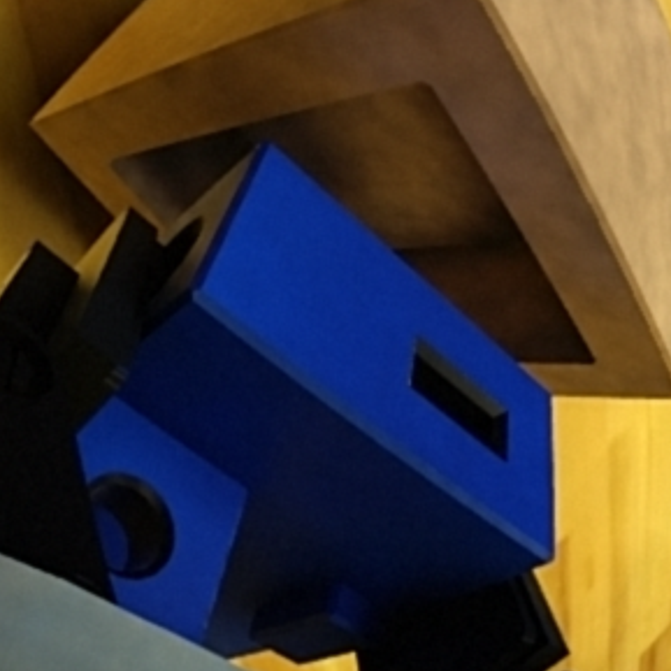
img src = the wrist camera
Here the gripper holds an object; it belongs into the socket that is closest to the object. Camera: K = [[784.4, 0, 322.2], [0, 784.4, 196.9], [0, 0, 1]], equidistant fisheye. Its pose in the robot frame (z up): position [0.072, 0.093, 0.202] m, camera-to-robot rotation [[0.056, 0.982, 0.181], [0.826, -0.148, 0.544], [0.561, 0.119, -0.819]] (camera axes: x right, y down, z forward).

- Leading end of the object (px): [257, 388]
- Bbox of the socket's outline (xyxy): [104, 79, 598, 364]
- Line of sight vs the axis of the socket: 60°
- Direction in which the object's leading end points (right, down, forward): [0.18, -0.54, 0.82]
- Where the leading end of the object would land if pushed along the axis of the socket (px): [331, 258]
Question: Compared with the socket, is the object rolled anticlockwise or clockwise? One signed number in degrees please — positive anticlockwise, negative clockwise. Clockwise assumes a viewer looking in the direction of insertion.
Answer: 16
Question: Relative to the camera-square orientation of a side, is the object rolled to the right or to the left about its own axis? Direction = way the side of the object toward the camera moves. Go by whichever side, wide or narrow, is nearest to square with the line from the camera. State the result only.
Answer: Right
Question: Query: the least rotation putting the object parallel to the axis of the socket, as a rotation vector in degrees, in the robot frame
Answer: [16, 15, 6]
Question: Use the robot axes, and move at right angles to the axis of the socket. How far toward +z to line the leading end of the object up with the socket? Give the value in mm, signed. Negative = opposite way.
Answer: 1
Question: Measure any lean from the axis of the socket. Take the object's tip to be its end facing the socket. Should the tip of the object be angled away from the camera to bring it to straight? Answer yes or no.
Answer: no
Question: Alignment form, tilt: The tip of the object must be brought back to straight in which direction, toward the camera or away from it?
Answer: The tip must be brought back 22° toward the camera.
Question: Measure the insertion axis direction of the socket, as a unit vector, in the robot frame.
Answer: [-0.58, 0.76, -0.30]
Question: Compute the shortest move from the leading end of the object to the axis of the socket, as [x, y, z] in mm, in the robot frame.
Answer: [-0.2, 0.2, 0.9]
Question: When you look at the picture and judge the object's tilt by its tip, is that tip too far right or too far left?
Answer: The tip is too far left.
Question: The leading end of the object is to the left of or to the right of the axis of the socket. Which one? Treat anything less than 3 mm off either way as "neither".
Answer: neither
